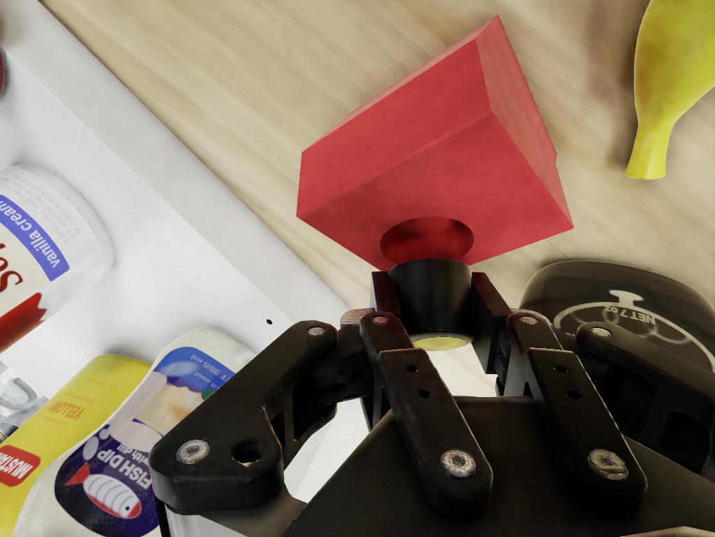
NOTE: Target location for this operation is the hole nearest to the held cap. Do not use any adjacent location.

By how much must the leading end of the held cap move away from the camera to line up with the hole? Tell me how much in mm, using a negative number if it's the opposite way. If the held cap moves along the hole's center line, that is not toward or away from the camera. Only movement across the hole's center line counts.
-9

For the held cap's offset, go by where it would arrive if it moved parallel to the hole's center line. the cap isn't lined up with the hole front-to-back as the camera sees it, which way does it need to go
forward, toward the camera

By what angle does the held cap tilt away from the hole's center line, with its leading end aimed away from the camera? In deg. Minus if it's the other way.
-6

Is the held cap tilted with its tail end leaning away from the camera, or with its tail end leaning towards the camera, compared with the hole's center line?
away

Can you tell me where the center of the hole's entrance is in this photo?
[426, 244]

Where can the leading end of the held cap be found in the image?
[428, 275]

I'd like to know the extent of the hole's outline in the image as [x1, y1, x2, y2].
[379, 216, 474, 268]

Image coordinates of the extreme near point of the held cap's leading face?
[426, 257]

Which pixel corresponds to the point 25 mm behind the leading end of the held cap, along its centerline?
[433, 339]

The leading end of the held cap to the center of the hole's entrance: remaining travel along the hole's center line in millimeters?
8 mm

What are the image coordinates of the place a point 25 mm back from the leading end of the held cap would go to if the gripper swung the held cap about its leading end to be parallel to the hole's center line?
[433, 337]

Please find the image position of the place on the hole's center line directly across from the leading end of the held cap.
[427, 263]

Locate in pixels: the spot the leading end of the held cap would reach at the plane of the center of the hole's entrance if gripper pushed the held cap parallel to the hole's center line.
[426, 256]
